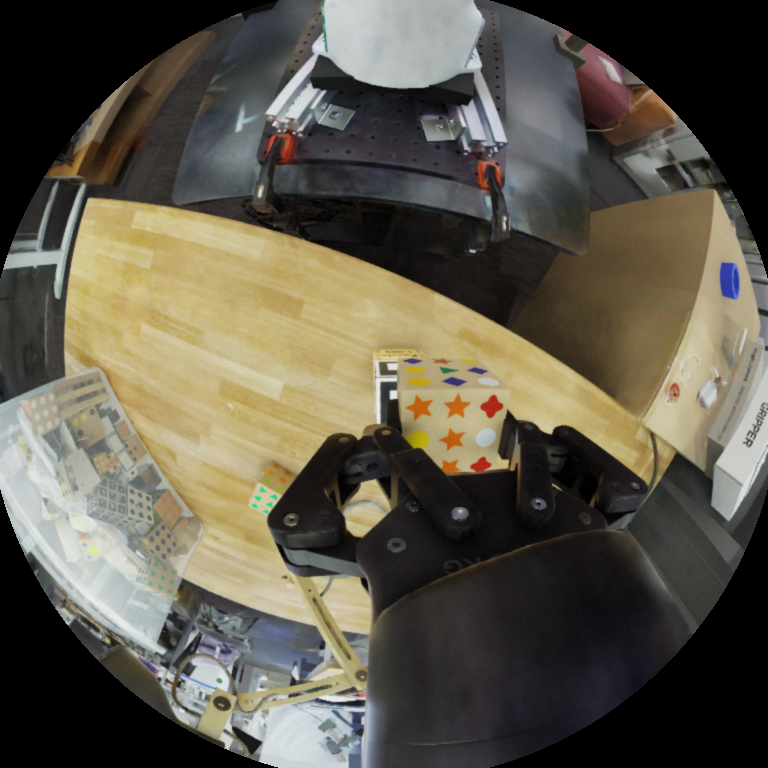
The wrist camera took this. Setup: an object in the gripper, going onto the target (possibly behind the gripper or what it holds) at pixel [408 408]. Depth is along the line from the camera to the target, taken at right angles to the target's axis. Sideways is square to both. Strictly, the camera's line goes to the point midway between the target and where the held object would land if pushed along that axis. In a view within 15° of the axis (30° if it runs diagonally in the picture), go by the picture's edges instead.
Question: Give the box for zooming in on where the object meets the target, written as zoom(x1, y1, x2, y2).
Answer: zoom(310, 250, 540, 480)
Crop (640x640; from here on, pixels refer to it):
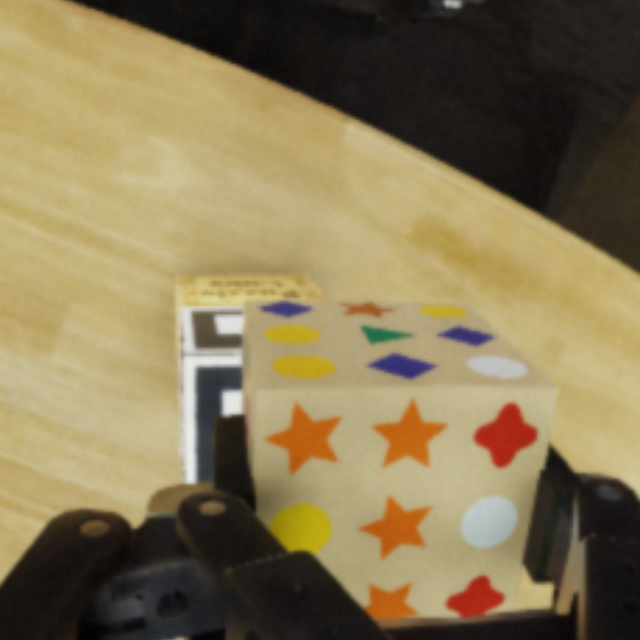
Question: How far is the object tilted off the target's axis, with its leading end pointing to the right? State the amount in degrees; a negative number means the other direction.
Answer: +4
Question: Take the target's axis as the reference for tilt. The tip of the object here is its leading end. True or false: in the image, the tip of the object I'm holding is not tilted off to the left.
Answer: True
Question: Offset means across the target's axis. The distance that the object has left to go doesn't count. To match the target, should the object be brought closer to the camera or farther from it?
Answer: Farther
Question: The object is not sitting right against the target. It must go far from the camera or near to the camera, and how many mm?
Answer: Far from the camera, by 13.8 mm.
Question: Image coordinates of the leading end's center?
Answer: (352, 408)
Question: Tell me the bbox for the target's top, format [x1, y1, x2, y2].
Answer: [181, 350, 370, 523]
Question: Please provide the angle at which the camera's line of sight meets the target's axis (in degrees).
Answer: 25
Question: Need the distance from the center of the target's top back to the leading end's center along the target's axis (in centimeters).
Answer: 3.21
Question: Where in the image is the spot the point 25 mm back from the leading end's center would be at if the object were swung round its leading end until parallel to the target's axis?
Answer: (377, 448)
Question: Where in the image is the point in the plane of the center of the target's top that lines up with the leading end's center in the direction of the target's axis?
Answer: (328, 369)
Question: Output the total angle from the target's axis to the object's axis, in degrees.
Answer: 4
